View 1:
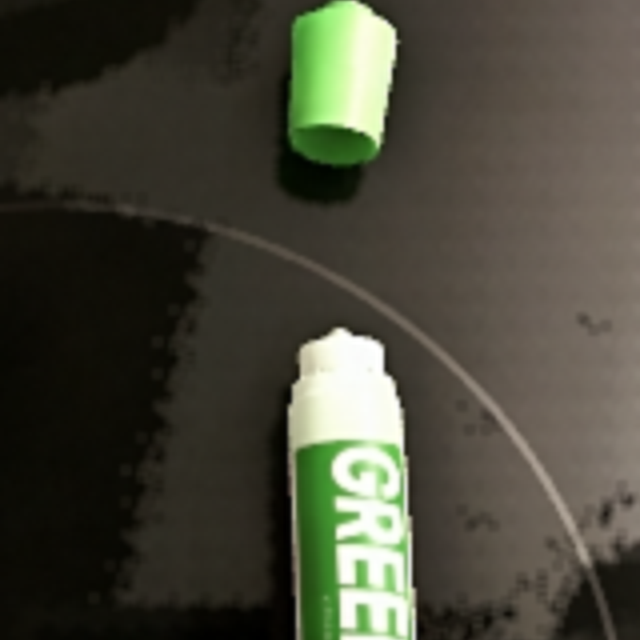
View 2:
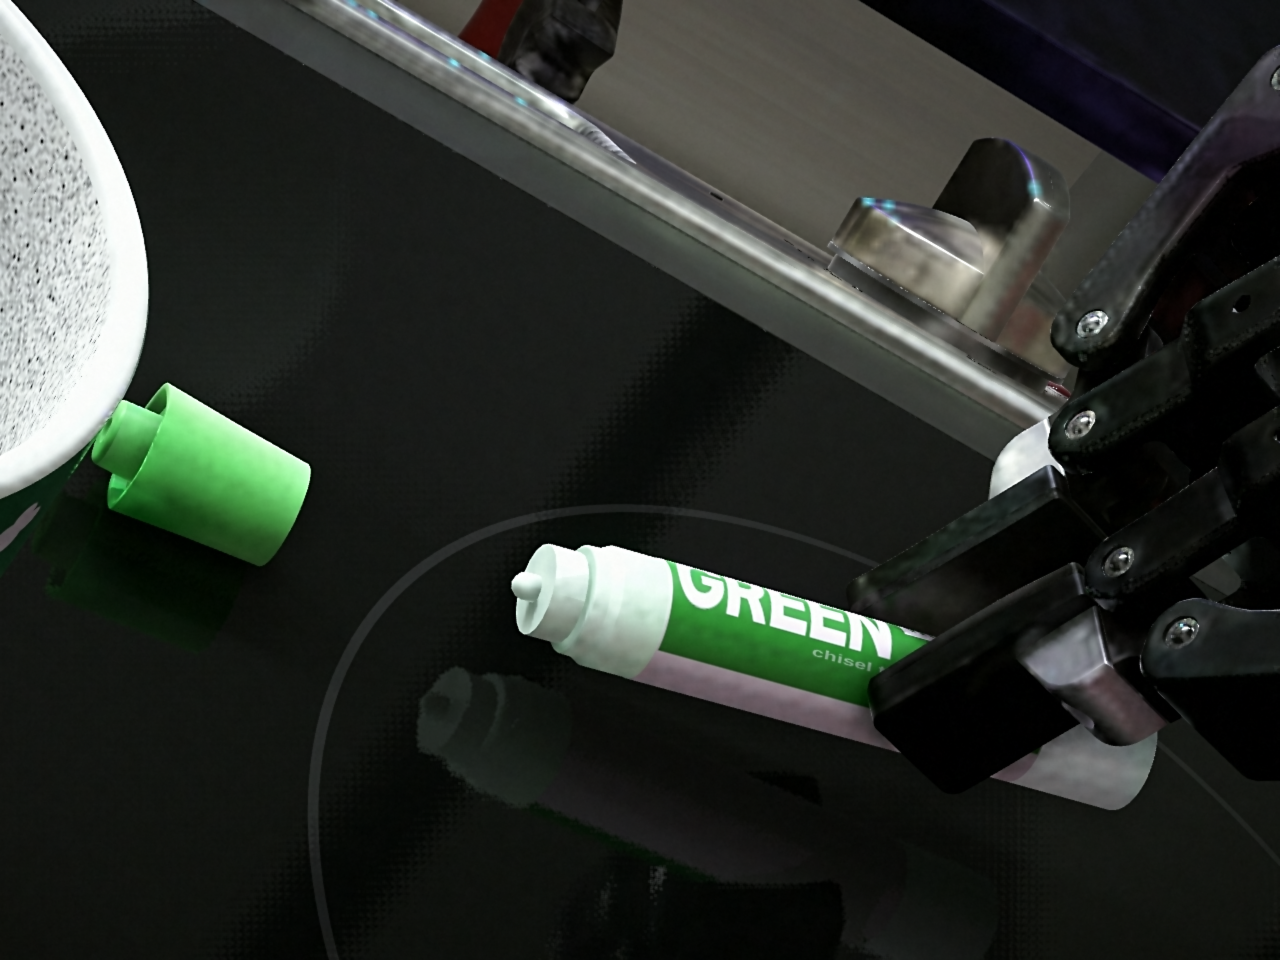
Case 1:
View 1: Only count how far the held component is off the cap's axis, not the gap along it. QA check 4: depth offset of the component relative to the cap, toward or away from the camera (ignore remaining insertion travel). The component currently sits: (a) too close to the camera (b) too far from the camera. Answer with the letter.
a

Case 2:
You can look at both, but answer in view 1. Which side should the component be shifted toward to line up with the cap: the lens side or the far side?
the far side

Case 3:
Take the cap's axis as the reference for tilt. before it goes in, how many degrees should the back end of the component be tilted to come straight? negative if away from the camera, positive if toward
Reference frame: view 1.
-4°

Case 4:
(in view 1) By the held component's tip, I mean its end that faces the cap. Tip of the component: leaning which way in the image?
Left

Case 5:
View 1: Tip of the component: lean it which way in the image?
Right

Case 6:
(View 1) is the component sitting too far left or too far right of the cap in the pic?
too far right

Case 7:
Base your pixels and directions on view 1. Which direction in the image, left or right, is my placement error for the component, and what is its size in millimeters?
Right, 4.4 mm

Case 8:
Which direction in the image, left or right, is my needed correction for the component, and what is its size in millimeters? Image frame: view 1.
Left, 4.4 mm
